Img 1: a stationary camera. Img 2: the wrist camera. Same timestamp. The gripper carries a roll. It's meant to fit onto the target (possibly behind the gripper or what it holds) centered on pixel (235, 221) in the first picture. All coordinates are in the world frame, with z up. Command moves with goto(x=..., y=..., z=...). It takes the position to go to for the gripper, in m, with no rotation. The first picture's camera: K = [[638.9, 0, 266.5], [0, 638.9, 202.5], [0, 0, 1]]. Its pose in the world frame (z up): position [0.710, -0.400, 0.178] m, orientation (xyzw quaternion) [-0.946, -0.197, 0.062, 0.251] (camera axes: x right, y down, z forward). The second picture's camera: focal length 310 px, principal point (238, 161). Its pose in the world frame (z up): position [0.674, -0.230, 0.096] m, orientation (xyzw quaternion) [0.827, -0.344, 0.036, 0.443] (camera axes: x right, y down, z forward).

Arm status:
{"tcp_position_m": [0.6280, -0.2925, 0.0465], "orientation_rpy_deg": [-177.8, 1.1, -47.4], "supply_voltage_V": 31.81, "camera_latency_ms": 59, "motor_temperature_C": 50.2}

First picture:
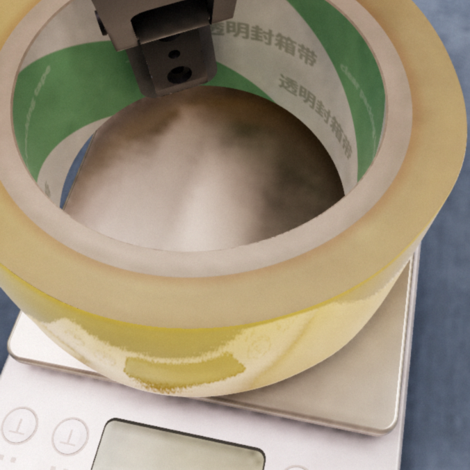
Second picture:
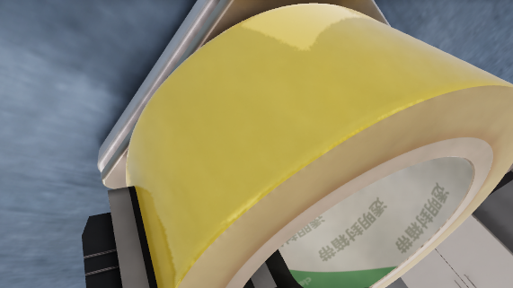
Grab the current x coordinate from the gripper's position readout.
0.6280

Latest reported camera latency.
59 ms

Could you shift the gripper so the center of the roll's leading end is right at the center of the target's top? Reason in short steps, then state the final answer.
Now at [0.6280, -0.2925, 0.0465]
Move by [0.0074, 0.0002, -0.0086]
x: 0.6280 + 0.0074 = 0.6354
y: -0.2925 + 0.0002 = -0.2923
z: 0.0465 - 0.0086 = 0.0379
So: goto(x=0.6354, y=-0.2923, z=0.0379)
